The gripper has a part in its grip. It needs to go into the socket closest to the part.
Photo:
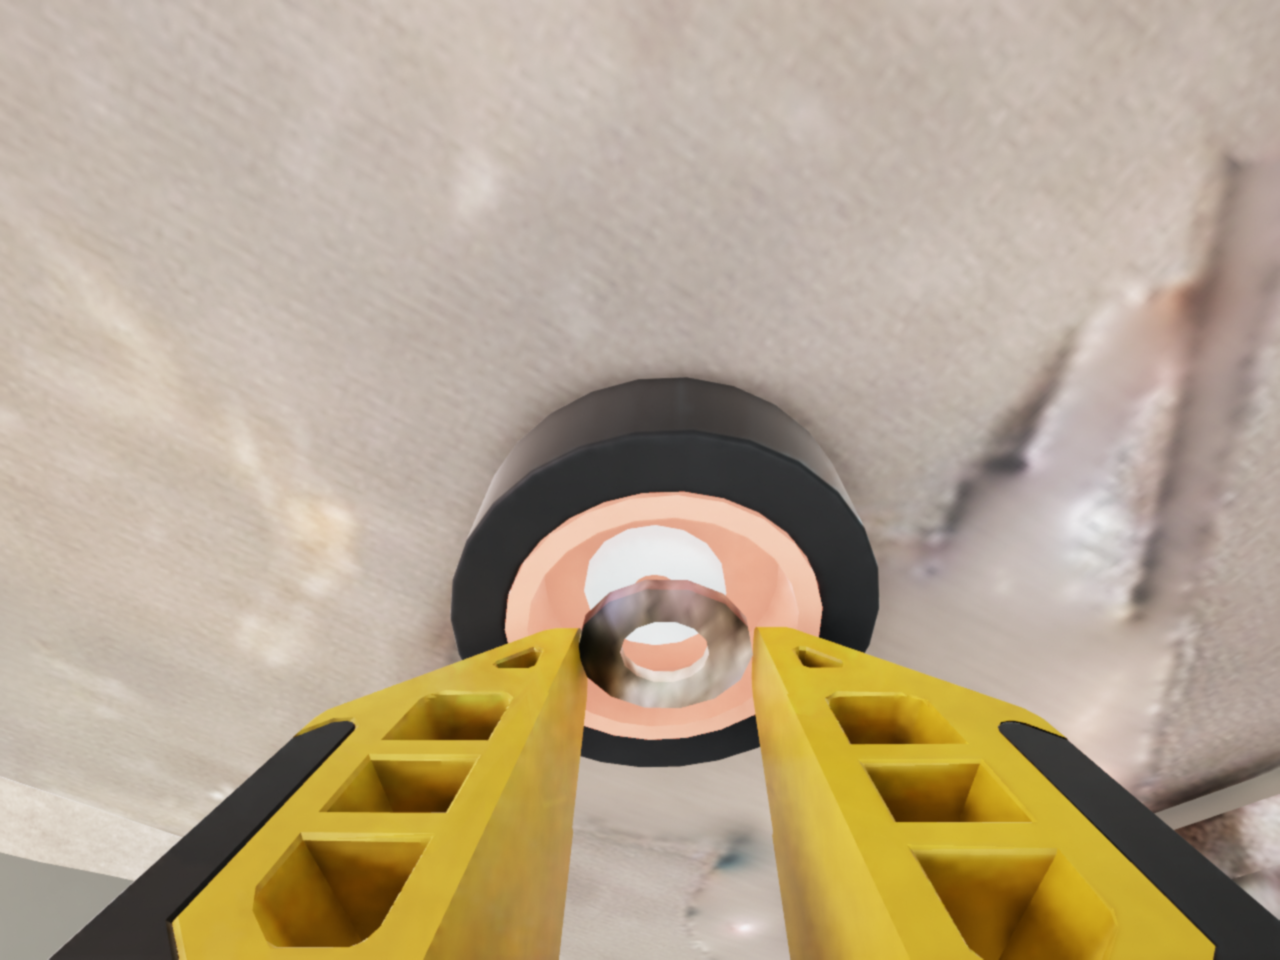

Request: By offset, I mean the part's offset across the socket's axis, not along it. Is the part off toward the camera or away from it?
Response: toward
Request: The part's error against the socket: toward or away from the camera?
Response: Toward
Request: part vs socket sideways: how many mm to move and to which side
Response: 0.6 mm, left
